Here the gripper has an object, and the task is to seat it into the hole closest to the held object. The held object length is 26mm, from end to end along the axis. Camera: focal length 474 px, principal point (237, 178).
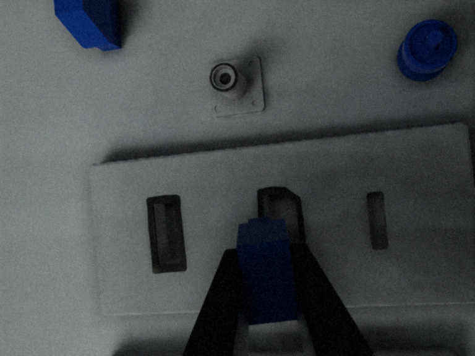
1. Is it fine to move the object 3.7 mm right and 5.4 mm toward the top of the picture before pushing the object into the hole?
Not yet. Swing the object's back end 10° left and 13° toward the top of the picture, pivoting on its leading end. Then make that move, and guide it straight in.
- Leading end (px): (265, 243)
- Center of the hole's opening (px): (280, 224)
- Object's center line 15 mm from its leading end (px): (267, 264)
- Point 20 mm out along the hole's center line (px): (270, 232)
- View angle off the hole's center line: 10°
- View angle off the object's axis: 21°
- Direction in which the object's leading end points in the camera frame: [0.04, -0.23, 0.97]
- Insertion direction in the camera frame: [0.22, 0.00, 0.97]

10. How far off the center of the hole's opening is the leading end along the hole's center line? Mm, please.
Hard to tell when looking along the axis: about 0 to 7 mm. A side view would settle it.
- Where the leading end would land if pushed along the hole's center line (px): (268, 241)
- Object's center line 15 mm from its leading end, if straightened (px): (256, 251)
